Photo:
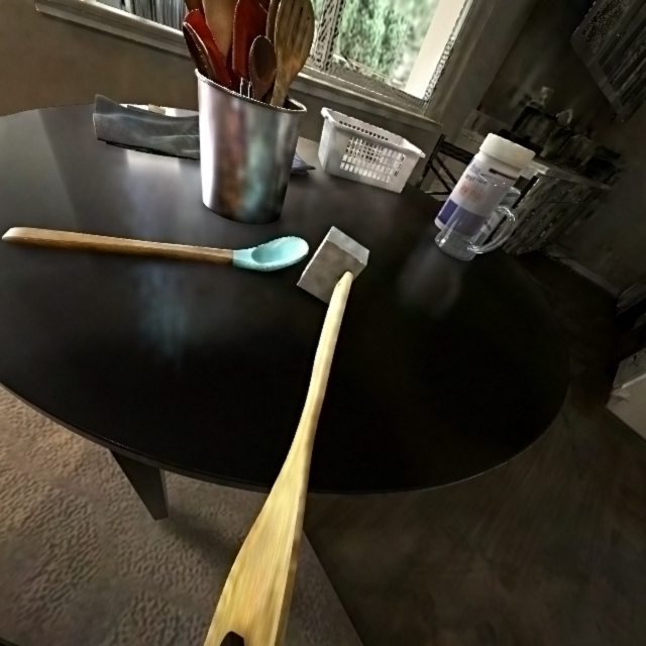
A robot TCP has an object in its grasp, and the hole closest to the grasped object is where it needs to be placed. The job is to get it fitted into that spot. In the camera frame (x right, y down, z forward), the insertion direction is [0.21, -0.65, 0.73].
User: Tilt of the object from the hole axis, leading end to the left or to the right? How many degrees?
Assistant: left, 1°
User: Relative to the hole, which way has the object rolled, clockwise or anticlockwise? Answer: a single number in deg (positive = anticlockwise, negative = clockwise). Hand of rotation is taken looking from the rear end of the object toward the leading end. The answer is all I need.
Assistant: +1
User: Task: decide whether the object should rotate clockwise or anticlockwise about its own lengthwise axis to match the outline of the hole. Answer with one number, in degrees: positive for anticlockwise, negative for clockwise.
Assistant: -1
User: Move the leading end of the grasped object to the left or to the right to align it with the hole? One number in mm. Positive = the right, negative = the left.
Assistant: -3.0
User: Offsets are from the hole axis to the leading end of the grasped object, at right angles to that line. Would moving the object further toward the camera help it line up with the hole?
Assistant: No
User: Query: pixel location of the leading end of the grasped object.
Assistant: x=344, y=280
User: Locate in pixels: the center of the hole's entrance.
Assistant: x=342, y=277
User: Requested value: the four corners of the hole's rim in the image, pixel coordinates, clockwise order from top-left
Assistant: x=345, y=267, x=352, y=272, x=340, y=287, x=332, y=283
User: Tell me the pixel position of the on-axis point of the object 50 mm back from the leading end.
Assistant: x=337, y=308
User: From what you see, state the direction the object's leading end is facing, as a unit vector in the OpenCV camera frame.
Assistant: [0.20, -0.65, 0.73]
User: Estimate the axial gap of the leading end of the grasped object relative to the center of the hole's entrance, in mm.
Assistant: 18.5 mm
